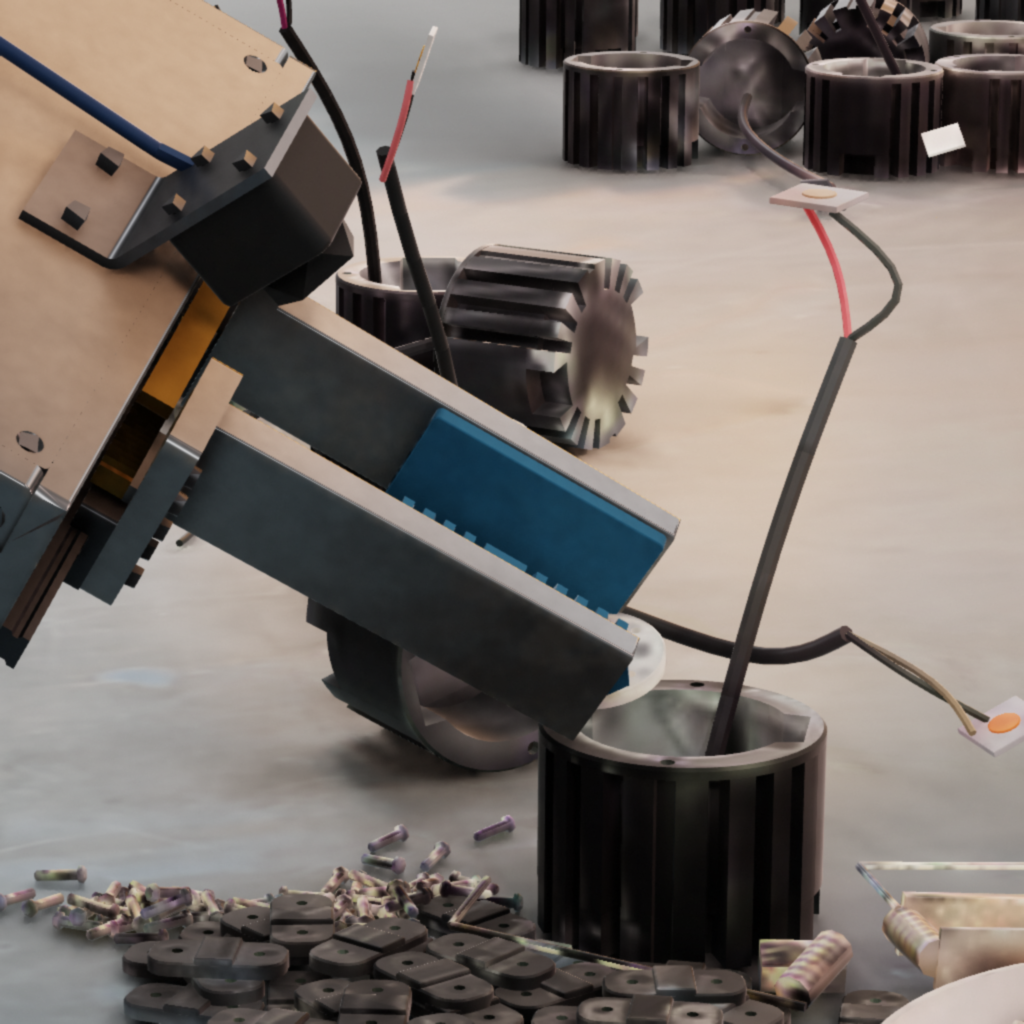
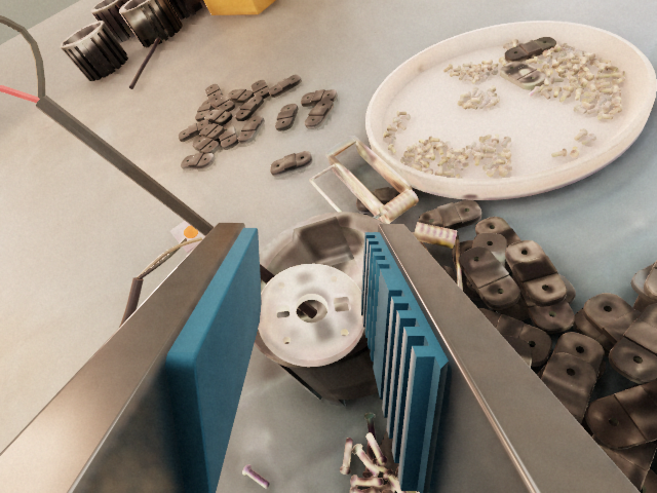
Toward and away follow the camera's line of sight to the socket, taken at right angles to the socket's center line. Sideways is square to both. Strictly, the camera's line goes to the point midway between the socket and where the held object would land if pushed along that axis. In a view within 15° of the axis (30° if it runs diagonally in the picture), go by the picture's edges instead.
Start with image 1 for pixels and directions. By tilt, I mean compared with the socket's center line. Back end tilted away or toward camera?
toward

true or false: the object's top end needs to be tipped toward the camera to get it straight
false

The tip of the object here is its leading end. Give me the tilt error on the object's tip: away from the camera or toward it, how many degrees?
Away from the camera, 19°

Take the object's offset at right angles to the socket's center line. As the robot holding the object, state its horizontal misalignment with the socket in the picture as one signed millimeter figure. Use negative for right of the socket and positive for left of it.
+15.8 mm

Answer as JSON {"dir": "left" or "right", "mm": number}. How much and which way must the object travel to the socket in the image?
{"dir": "right", "mm": 15.8}

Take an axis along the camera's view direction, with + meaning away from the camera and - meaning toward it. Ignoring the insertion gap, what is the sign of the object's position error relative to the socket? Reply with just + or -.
+

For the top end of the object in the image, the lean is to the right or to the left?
left

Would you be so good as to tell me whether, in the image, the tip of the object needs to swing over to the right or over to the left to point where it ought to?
It needs to swing 4° over to the left.

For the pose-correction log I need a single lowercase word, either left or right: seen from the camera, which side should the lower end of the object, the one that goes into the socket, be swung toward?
left
